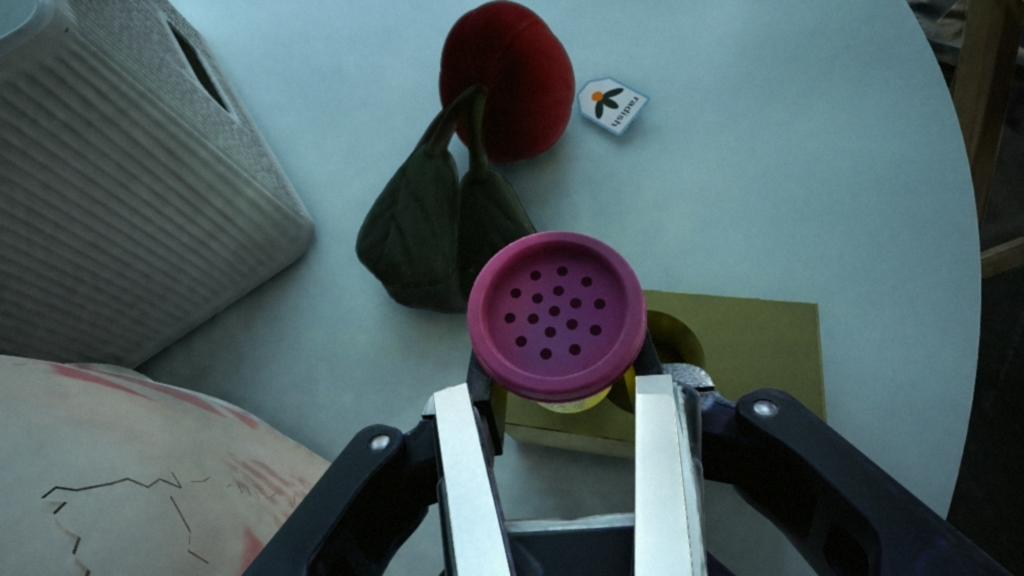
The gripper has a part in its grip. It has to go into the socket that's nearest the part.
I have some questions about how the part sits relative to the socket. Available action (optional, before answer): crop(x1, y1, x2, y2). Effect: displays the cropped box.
crop(420, 196, 800, 576)
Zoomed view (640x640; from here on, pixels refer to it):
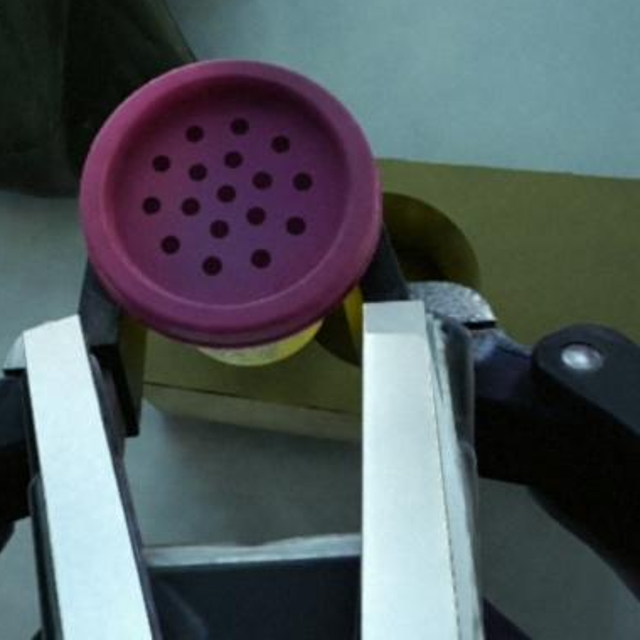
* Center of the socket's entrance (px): (383, 278)
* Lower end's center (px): (247, 283)
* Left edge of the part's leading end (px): (166, 281)
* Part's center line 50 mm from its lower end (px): (226, 195)
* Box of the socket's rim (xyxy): [289, 192, 481, 372]
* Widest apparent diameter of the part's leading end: 165 px
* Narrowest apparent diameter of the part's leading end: 158 px
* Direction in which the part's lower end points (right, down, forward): [0.17, 0.43, 0.89]
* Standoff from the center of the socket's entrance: 13.2 mm
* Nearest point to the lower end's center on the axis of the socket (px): (387, 260)
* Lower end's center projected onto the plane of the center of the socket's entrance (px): (251, 298)
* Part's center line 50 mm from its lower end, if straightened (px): (225, 201)
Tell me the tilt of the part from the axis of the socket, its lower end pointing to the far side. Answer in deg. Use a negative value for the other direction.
-1
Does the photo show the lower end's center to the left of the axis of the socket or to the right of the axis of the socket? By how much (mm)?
Left, 30.4 mm
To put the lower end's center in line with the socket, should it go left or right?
Right
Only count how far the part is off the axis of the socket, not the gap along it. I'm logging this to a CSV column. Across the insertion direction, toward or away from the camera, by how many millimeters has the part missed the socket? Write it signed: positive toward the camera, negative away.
5.8
